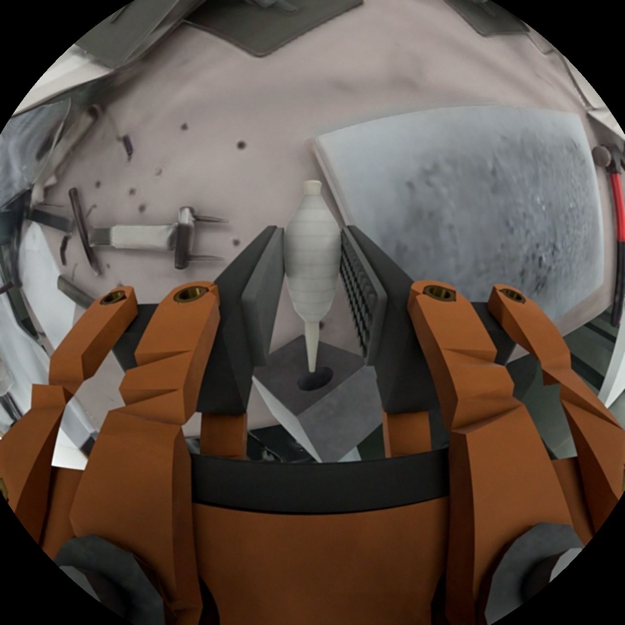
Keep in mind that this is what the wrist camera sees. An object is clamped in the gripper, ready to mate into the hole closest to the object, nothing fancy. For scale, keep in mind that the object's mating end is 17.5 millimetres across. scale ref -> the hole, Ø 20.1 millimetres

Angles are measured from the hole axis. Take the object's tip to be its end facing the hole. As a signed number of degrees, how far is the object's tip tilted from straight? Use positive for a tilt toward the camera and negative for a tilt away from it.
-5°
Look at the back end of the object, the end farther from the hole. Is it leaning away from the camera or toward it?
Toward it
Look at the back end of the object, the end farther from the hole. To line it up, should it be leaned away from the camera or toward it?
Away
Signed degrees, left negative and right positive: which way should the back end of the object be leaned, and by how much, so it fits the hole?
-19°
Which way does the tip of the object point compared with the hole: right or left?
Left
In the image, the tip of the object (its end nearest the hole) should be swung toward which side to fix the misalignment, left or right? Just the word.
right
